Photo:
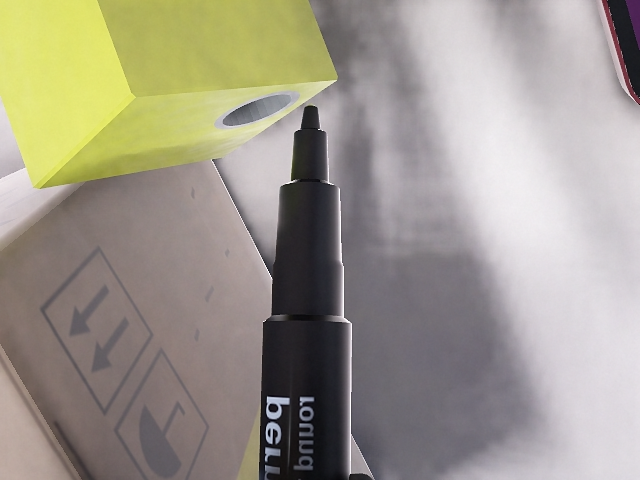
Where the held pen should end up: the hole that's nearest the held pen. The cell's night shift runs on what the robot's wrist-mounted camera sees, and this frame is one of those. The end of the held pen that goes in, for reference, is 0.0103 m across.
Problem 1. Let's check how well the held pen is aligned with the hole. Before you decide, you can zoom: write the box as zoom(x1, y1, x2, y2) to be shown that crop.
zoom(200, 40, 500, 340)
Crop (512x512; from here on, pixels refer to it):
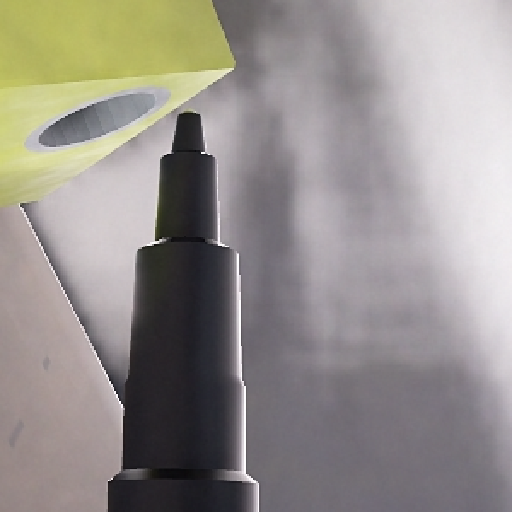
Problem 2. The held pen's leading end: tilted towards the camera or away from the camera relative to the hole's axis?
Away
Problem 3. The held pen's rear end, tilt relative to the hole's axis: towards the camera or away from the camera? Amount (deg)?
Towards, 8 deg
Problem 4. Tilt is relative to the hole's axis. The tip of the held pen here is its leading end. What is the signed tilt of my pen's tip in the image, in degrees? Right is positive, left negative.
21°
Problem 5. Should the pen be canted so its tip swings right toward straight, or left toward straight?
Left
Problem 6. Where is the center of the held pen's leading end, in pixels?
(189, 107)
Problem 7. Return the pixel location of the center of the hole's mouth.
(98, 120)
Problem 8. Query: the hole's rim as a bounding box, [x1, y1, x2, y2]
[38, 92, 156, 146]
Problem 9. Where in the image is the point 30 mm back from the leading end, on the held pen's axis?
(184, 408)
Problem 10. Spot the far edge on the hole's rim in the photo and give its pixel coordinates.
(105, 134)
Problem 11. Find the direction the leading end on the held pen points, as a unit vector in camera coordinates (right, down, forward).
[0.01, -0.99, 0.17]
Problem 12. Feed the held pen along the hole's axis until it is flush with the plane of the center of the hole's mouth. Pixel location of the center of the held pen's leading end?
(182, 88)
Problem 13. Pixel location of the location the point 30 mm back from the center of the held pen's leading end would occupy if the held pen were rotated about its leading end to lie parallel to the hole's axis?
(298, 390)
